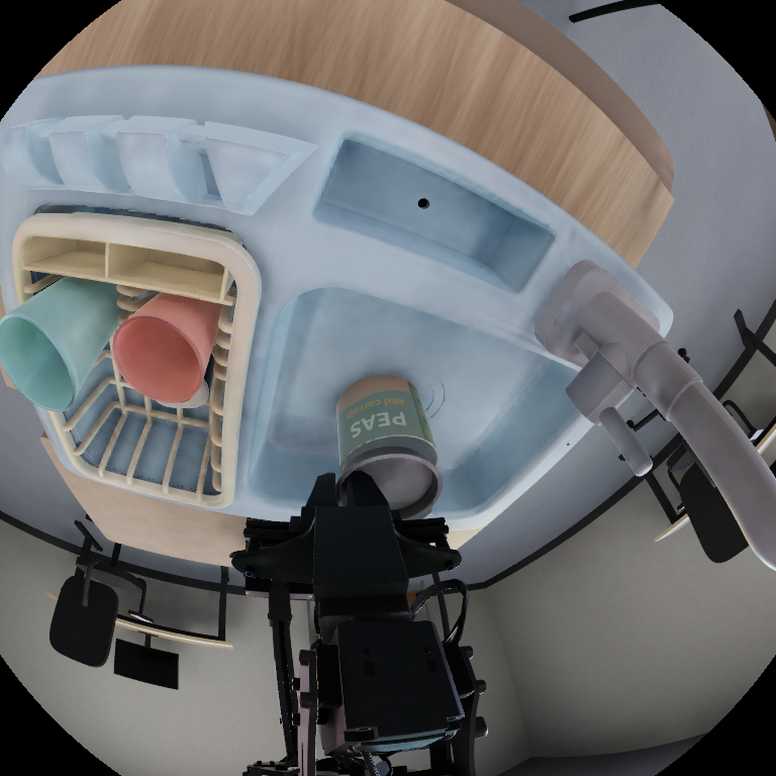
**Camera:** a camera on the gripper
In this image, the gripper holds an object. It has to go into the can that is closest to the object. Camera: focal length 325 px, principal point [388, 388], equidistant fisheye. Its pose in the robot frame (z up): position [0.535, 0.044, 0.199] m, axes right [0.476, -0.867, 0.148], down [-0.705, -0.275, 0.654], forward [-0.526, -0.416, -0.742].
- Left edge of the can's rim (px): [342, 475]
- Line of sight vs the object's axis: 47.6°
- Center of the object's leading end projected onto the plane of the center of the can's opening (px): [385, 472]
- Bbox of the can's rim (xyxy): [342, 436, 437, 492]
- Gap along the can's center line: 6.7 mm

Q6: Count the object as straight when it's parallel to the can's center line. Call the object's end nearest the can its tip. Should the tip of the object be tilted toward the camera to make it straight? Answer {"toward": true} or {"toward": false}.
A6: {"toward": true}

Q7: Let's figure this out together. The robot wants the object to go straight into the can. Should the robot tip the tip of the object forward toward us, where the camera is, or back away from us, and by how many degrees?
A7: Forward toward us, 10.7 degrees.

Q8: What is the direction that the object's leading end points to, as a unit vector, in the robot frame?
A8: [-0.15, -0.11, -0.98]
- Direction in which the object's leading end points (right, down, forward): [-0.13, -0.51, 0.85]

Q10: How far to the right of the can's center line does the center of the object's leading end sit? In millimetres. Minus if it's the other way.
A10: -3.4

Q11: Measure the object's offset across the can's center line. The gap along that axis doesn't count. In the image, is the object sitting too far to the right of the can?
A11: No

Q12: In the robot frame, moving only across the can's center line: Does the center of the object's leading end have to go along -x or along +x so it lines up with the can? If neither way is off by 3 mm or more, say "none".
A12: +x

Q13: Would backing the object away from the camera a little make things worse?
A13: Yes
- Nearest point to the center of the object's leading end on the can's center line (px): [391, 476]
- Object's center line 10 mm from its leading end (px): [389, 493]
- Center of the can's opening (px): [390, 467]
